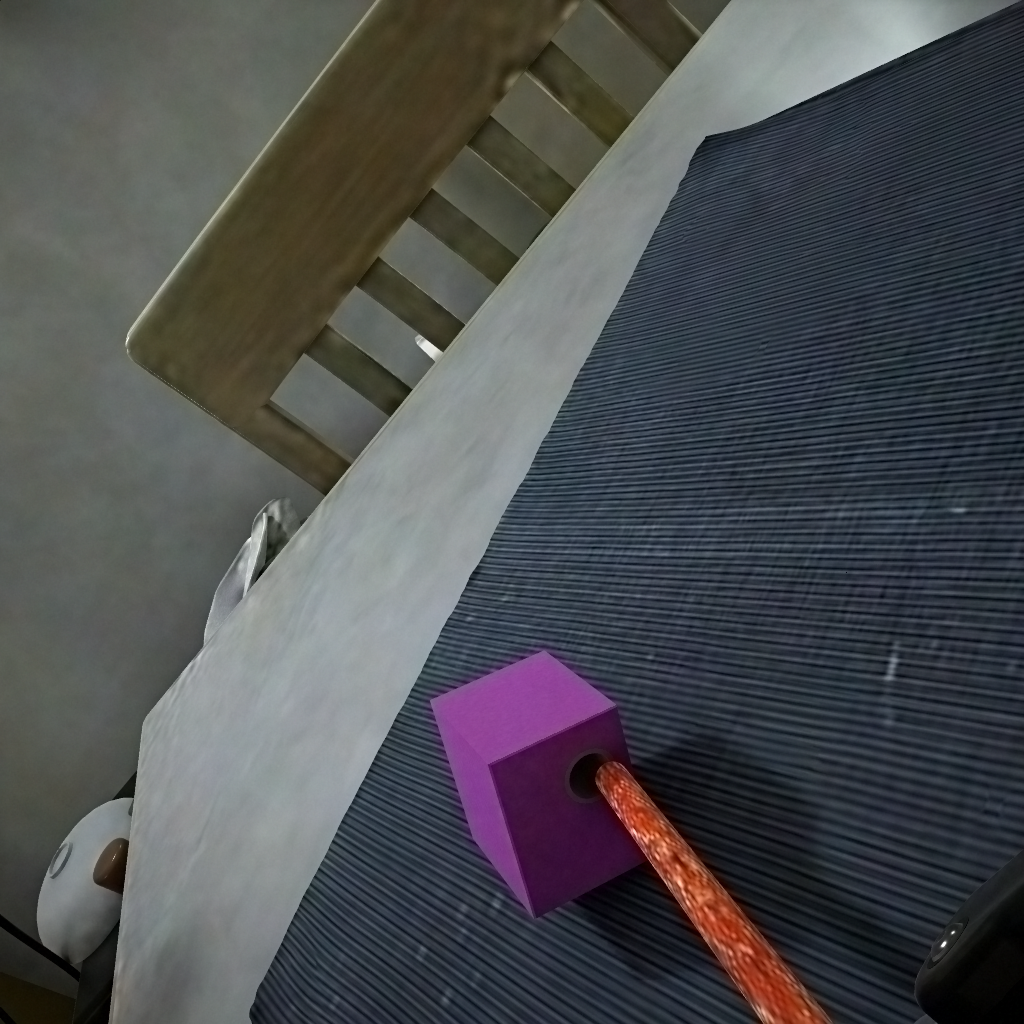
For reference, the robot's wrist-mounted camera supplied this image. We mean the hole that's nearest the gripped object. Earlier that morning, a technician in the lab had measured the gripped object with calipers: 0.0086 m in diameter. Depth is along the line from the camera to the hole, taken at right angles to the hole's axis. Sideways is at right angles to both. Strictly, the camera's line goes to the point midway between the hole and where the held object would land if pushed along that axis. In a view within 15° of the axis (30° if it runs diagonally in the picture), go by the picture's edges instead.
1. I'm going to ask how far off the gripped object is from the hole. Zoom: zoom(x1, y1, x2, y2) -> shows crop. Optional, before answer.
zoom(500, 670, 670, 840)
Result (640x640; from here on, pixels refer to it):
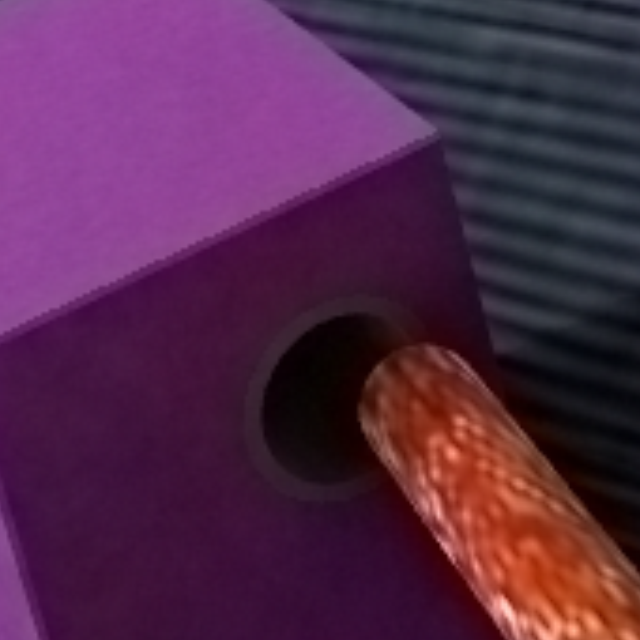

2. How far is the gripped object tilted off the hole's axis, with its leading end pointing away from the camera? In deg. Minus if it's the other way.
14.9

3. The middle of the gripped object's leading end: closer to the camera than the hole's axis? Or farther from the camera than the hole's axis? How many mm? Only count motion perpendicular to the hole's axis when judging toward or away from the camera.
3.7 mm farther

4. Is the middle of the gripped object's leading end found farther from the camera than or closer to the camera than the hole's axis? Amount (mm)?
3.7 mm farther
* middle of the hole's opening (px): (343, 399)
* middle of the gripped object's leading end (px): (418, 403)
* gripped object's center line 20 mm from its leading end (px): (497, 507)
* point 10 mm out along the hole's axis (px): (412, 462)
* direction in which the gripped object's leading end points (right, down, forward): [-0.16, -0.09, 0.98]
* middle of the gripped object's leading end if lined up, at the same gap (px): (354, 410)
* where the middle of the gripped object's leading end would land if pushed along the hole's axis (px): (406, 392)
